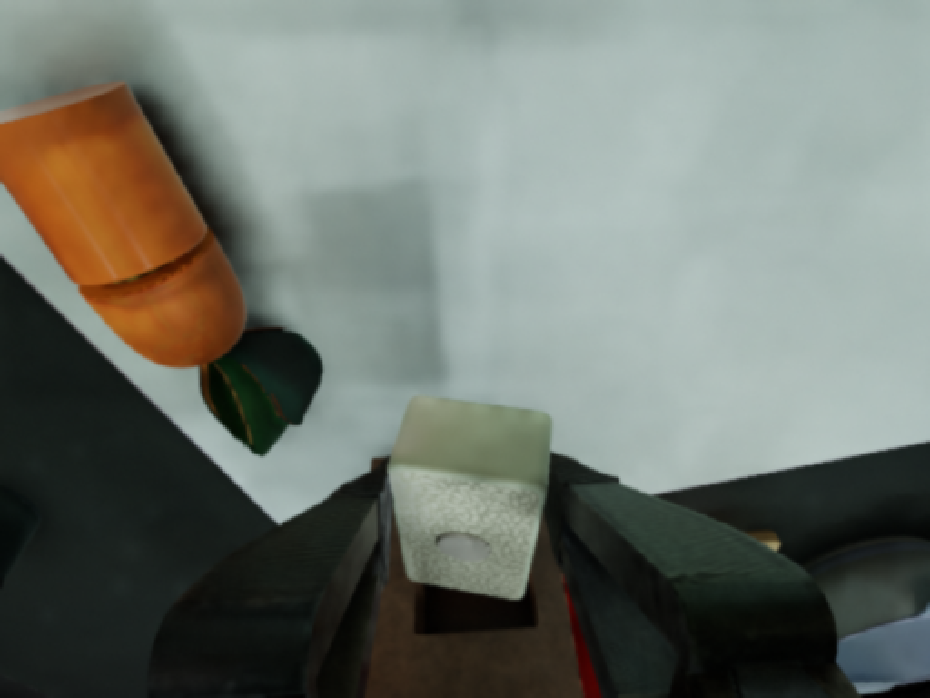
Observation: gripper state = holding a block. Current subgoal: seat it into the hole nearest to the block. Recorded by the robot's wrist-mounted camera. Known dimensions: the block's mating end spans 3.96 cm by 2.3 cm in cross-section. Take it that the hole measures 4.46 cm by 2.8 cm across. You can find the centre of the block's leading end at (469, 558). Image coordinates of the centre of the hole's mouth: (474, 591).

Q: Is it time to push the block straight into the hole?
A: Not yet. Tilt the block's tail end 3.0° left and 4.5° away from the camera, pivoting on its leading end. Twist it 12.8° counterclockwise, as seen from its tail end. Then slide it straight in.
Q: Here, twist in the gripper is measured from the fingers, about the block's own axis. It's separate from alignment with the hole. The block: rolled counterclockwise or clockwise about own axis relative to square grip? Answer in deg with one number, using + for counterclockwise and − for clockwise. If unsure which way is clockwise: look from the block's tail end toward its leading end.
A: -13.3
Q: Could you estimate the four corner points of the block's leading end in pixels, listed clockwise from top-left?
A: (425, 518), (527, 535), (519, 602), (409, 582)
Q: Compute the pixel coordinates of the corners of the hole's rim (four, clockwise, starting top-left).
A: (416, 560), (529, 551), (539, 626), (413, 635)
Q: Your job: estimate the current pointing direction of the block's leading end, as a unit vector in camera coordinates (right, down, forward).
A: [0.02, 0.70, 0.72]
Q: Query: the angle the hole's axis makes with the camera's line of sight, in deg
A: 24.2
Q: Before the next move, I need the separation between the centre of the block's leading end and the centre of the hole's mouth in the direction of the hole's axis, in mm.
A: 25.1
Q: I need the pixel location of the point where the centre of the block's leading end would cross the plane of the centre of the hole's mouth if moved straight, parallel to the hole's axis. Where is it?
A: (474, 590)
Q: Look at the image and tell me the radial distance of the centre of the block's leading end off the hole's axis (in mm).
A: 0.4
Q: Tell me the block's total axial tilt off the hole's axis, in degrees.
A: 5.4
